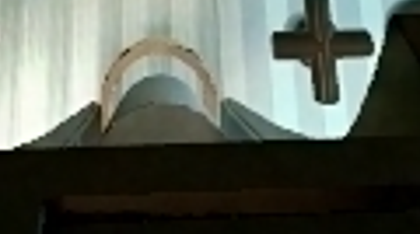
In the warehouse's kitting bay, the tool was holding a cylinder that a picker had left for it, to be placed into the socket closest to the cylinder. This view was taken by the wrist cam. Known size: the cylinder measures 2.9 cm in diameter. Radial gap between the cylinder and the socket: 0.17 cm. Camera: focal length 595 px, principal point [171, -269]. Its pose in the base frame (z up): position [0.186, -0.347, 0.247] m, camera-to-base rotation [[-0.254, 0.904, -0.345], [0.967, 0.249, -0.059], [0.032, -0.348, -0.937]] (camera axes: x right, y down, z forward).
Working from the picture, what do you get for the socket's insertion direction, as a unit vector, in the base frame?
[0.00, 0.00, -1.00]
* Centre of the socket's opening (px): [158, 109]
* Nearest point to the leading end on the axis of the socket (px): [159, 122]
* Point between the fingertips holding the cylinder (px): [156, 116]

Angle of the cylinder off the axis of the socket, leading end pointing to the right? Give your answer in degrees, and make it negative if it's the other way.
0
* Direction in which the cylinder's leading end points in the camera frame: [-0.03, 0.46, 0.89]

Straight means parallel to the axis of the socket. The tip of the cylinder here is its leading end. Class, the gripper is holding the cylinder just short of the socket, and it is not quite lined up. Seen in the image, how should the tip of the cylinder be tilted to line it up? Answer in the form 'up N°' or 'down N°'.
up 7°

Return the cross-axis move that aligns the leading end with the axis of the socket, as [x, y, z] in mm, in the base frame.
[-1.4, -0.5, 0.0]
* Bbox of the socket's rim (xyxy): [110, 54, 206, 166]
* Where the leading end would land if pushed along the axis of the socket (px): [159, 114]
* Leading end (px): [159, 128]

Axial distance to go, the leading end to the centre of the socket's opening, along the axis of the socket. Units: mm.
Can't tell exactly when looking along the axis: probably 7 to 32 mm. A look from the side would help.
